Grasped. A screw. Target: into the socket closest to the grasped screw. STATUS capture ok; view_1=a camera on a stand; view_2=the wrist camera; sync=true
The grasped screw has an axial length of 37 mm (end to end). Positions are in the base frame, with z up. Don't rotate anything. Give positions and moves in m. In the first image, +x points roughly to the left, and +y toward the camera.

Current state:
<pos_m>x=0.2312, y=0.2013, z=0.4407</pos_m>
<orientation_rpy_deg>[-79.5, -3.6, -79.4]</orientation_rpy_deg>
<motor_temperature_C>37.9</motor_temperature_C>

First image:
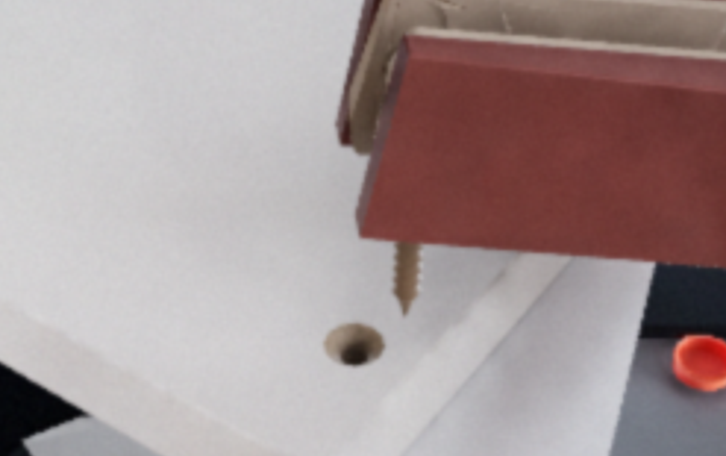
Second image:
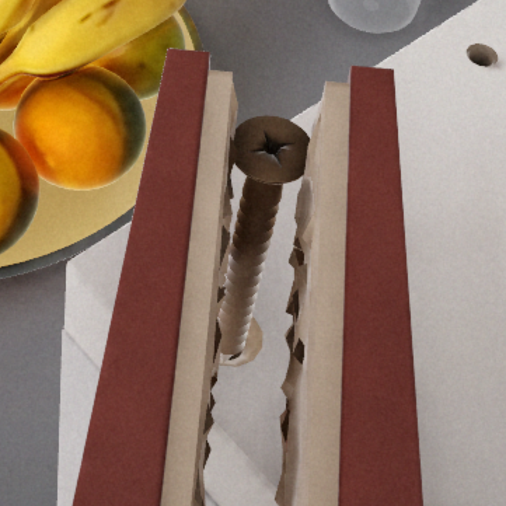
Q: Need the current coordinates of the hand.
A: x=0.2312, y=0.2013, z=0.4407
